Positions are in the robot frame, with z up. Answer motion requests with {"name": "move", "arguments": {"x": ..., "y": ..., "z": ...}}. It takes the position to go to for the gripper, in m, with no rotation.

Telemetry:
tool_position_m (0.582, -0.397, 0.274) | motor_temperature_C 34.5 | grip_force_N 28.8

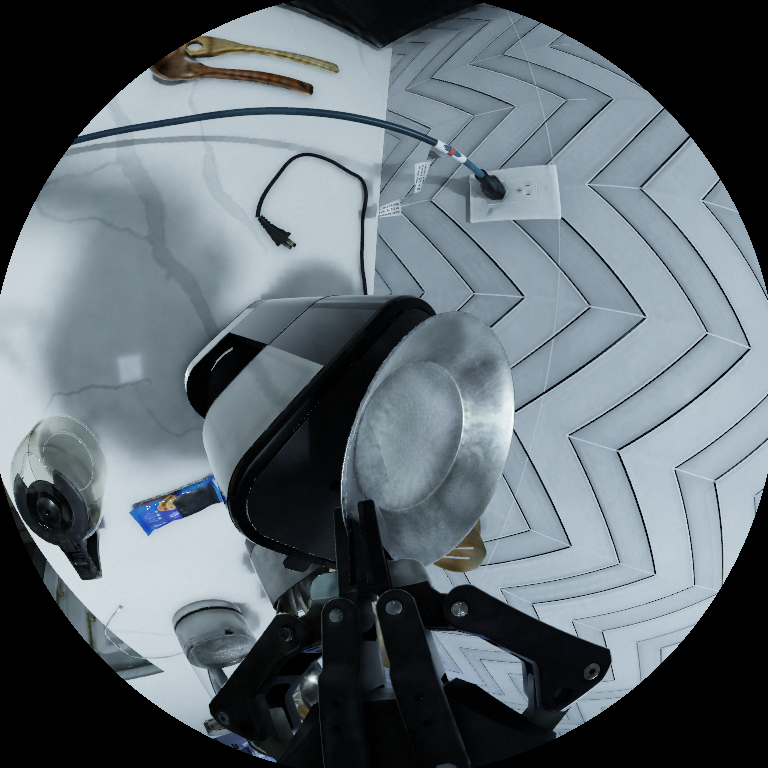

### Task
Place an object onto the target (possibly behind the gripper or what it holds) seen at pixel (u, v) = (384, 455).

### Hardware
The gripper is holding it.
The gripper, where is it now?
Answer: (0.582, -0.397, 0.274)

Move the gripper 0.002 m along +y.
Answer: {"name": "move", "arguments": {"x": 0.582, "y": -0.395, "z": 0.274}}

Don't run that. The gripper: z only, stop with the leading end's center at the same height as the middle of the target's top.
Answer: {"name": "move", "arguments": {"x": 0.582, "y": -0.397, "z": 0.258}}
